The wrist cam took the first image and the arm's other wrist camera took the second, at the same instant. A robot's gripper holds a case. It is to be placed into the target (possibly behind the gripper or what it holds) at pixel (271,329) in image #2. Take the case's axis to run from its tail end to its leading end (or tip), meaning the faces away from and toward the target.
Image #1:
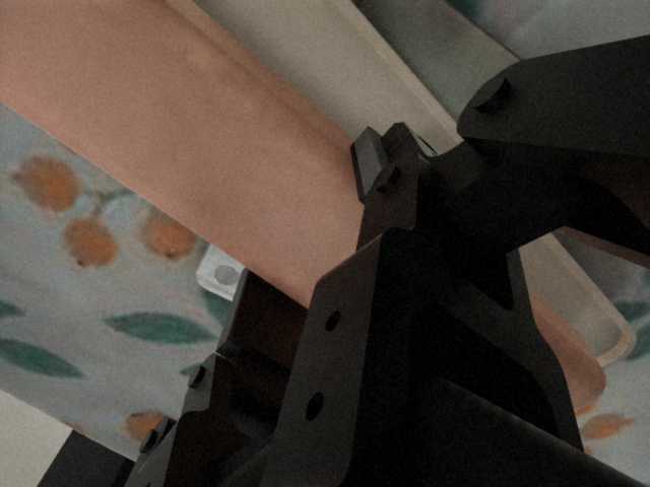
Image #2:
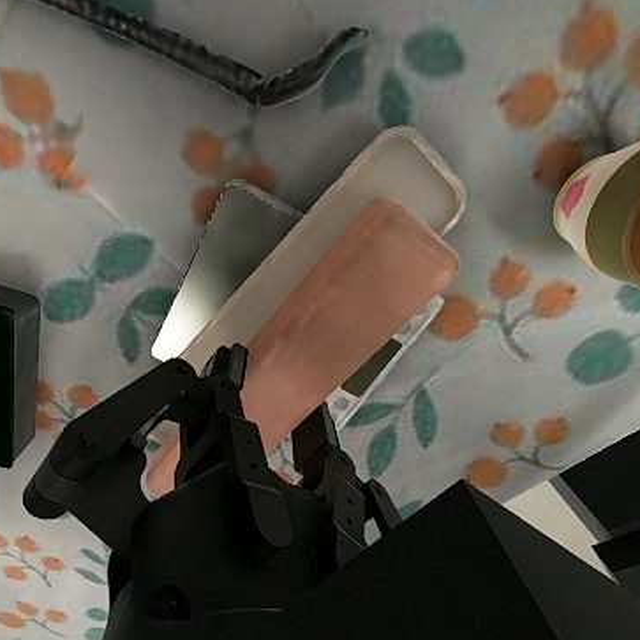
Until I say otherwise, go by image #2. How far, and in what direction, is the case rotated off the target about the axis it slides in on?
5 degrees counterclockwise
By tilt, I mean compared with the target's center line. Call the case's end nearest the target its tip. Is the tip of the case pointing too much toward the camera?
Yes
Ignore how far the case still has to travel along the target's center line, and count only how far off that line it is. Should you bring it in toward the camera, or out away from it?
In toward the camera
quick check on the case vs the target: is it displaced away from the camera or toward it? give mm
away from the camera, 25.7 mm
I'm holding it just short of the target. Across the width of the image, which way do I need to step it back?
To the left.
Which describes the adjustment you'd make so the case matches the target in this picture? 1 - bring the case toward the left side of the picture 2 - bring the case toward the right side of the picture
1
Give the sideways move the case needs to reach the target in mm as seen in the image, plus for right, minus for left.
-1.7 mm
